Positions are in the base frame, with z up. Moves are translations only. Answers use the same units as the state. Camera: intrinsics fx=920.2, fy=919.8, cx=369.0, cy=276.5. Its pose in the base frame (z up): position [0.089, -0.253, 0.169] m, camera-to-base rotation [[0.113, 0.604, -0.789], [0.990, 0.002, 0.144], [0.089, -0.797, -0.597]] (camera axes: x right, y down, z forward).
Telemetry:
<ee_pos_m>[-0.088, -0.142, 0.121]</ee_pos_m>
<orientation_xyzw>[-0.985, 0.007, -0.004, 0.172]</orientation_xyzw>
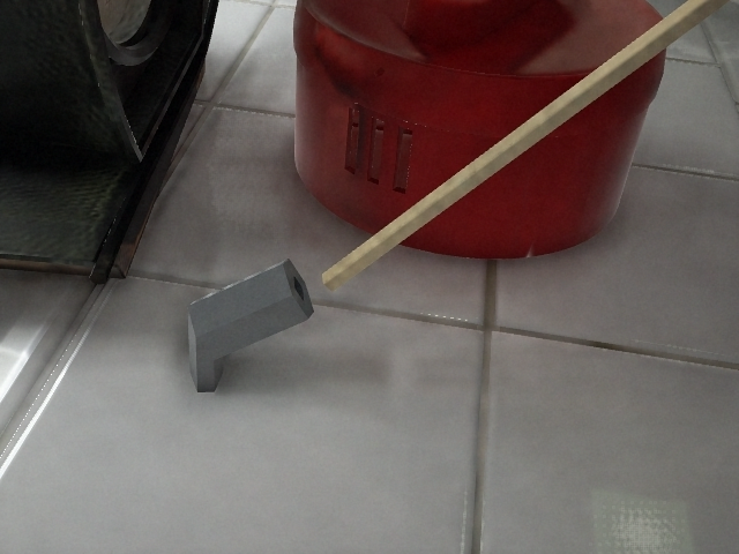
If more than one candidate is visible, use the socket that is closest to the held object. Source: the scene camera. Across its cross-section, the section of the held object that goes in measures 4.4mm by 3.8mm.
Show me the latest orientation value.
[-0.985, 0.007, -0.004, 0.172]
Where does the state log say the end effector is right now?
[-0.088, -0.142, 0.121]
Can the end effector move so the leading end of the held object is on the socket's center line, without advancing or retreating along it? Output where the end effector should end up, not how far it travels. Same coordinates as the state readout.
[-0.088, -0.143, 0.123]
